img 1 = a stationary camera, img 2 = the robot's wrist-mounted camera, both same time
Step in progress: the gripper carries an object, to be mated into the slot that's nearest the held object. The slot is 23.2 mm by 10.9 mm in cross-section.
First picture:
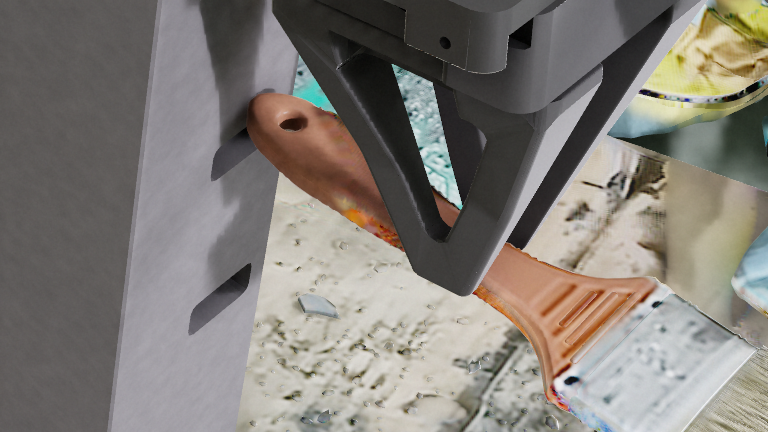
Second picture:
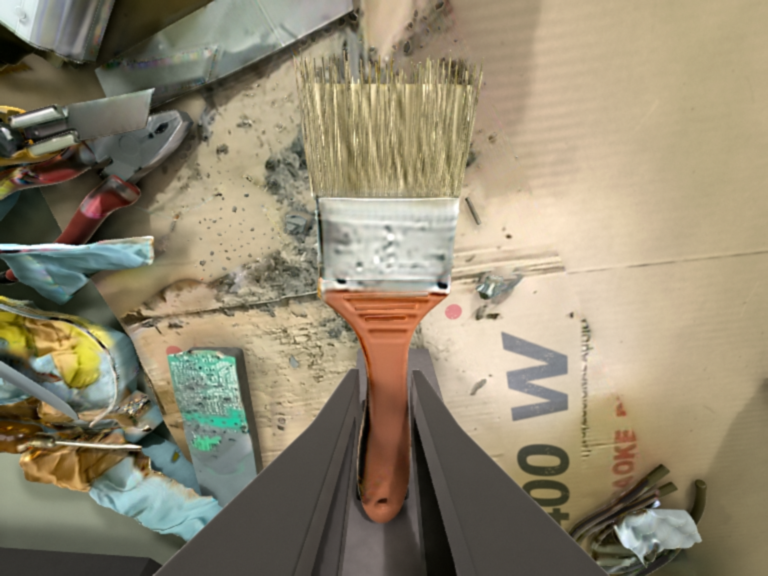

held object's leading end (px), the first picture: [251, 105]
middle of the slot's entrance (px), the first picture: [244, 143]
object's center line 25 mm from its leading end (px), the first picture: [338, 162]
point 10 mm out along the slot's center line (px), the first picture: [278, 165]
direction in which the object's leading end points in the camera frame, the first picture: [-0.79, -0.52, 0.33]
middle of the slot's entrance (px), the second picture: [382, 488]
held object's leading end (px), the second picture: [382, 515]
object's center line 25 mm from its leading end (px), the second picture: [383, 469]
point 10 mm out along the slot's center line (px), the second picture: [382, 471]
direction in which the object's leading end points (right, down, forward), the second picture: [-0.01, 0.94, 0.33]
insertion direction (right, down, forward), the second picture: [-0.01, 0.94, 0.35]
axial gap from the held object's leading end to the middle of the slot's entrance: 0 mm
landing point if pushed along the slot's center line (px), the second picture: [382, 516]
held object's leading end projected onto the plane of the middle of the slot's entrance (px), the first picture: [250, 105]
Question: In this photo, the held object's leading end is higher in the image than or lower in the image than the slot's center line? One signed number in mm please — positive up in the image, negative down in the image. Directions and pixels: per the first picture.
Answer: +8
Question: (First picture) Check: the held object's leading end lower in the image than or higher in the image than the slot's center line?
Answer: higher
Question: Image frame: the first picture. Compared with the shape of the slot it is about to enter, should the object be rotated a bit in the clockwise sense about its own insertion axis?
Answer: Yes
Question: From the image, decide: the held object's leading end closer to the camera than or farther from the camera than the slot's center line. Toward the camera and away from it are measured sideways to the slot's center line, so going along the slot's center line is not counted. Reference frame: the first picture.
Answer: closer
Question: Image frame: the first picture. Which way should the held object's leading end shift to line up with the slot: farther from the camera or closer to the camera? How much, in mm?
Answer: 9 mm farther
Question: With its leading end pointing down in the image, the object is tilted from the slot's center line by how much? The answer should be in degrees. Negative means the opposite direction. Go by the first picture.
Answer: -1
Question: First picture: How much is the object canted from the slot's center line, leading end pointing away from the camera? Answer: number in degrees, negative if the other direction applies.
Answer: -1
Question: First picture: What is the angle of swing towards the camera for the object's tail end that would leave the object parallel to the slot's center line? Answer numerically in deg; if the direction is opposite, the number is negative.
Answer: +1
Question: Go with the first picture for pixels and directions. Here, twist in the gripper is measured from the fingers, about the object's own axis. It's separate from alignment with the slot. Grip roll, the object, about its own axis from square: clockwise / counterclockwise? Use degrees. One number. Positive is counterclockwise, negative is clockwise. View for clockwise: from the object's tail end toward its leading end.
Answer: +7
